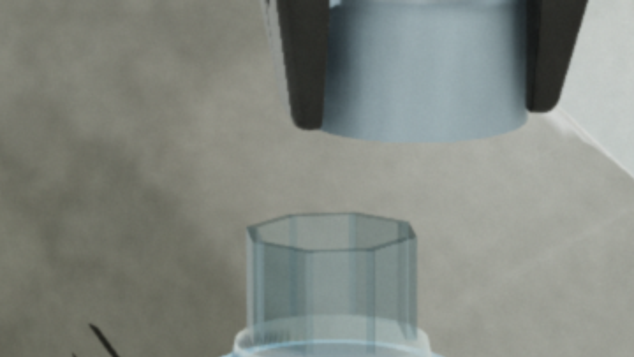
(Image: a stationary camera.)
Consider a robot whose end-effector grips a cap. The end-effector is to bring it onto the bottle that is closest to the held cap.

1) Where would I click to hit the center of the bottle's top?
[331, 231]

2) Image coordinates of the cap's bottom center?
[415, 117]

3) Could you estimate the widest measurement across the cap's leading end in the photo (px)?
223 px

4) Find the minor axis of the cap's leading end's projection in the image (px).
50 px

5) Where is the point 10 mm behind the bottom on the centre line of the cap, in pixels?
[416, 40]

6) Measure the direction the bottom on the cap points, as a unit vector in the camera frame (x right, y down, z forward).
[0.01, 0.96, 0.28]

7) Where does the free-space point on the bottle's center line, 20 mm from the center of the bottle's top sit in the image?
[330, 80]

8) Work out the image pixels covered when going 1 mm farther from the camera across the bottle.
1.8

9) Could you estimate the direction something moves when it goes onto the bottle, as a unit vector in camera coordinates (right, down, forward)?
[0.02, 0.96, 0.26]

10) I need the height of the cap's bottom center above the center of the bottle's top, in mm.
15.2 mm

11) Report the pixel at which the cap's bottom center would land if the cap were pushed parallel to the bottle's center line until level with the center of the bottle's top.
[415, 232]

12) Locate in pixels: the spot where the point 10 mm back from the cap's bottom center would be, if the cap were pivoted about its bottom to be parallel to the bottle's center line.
[415, 40]

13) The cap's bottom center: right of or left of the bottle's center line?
right

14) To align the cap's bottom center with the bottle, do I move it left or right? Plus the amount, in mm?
left, 10.9 mm

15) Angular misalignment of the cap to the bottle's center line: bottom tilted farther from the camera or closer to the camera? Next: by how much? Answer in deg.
farther, 1 degree

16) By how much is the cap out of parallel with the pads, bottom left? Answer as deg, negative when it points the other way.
0
